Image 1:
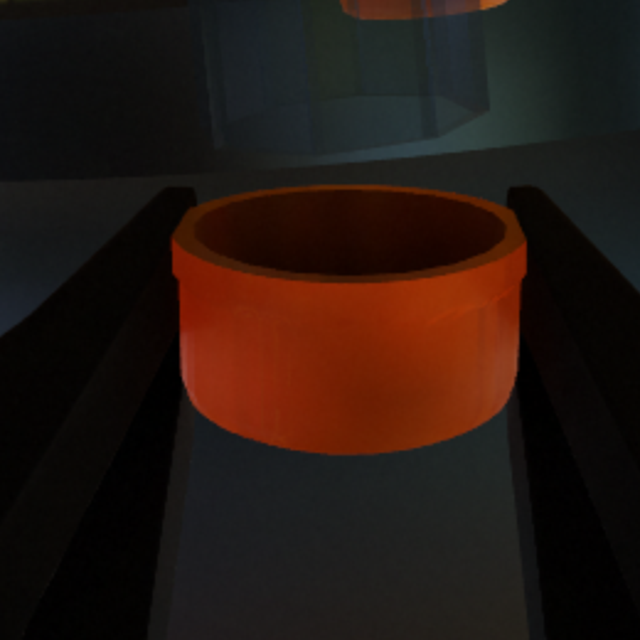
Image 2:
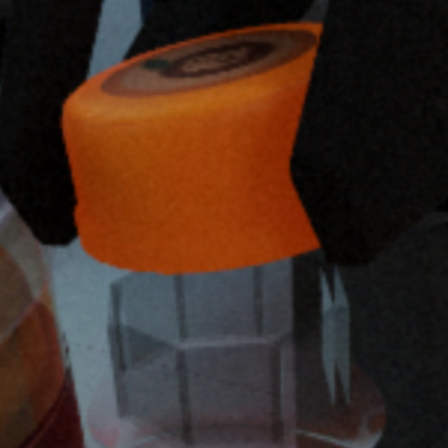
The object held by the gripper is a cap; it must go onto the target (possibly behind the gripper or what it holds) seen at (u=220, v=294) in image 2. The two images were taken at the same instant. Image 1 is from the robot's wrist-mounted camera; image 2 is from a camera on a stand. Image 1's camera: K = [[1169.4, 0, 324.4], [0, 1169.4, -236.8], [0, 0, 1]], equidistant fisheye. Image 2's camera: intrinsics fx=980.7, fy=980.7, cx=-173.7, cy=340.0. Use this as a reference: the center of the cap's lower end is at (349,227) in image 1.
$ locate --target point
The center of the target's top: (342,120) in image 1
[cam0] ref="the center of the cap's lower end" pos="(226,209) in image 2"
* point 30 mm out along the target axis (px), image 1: (370,419)
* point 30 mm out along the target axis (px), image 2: (203,28)
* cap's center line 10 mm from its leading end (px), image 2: (213,122)
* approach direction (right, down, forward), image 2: [0.24, 0.85, 0.47]
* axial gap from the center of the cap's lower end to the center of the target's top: 9.3 mm
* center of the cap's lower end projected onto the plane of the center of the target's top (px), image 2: (230,284)
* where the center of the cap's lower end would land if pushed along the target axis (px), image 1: (340,126)
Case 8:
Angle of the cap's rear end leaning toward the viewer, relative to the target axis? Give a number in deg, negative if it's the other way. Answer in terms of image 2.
-3
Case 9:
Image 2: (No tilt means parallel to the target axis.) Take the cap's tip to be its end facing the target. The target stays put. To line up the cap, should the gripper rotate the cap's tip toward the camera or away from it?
Rotate the tip 3° away from the camera.
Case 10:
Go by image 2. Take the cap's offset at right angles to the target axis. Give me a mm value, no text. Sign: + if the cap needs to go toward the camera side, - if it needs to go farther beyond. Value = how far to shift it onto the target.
2.3
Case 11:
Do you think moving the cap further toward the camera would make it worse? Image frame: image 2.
No
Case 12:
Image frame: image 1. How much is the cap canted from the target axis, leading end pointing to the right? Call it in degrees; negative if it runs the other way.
5
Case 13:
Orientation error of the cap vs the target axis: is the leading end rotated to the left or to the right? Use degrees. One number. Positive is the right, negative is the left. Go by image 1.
5
